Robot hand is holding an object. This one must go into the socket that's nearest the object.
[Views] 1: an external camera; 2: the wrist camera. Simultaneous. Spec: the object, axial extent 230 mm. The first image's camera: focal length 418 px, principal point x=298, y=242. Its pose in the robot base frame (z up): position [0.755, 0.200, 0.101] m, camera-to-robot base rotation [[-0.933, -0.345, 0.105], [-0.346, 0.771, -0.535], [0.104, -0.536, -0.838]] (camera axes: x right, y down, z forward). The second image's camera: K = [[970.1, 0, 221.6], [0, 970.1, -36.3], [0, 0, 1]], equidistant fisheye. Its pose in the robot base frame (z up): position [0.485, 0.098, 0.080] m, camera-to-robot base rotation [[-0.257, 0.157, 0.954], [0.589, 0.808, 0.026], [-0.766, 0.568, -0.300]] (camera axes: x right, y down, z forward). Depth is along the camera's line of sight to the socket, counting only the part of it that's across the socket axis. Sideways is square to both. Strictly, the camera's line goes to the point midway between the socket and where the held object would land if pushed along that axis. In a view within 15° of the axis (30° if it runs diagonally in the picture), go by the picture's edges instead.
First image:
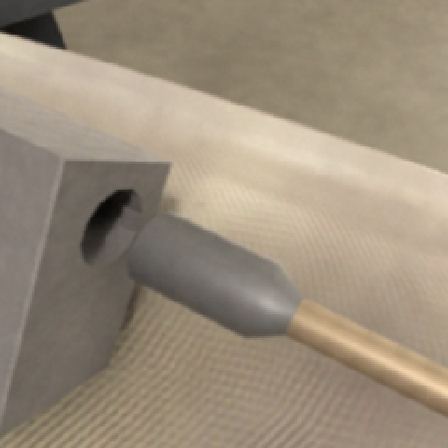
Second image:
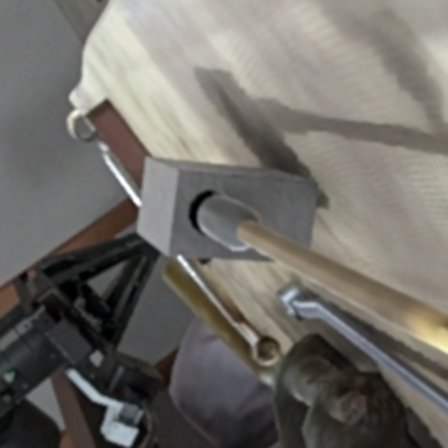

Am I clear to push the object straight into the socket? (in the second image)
Yes. It's lined up and straight, so slide it straight in.
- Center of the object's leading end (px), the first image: x=154, y=246
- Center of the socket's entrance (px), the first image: x=114, y=228
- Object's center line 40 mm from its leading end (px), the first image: x=361, y=349
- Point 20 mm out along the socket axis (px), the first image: x=210, y=275
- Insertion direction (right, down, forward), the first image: [-0.90, -0.41, 0.15]
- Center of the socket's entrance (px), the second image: x=211, y=212
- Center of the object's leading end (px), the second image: x=218, y=216
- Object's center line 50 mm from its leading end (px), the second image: x=275, y=246
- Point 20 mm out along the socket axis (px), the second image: x=230, y=222
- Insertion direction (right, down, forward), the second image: [-0.30, 0.09, 0.95]
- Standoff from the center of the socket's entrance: 8.4 mm
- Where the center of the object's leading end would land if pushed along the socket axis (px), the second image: x=210, y=212
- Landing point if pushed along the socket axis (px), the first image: x=115, y=227
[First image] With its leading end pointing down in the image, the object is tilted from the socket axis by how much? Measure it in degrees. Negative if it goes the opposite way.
-0.8
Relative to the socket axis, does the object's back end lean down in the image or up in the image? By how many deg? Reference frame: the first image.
Down, 0.8°
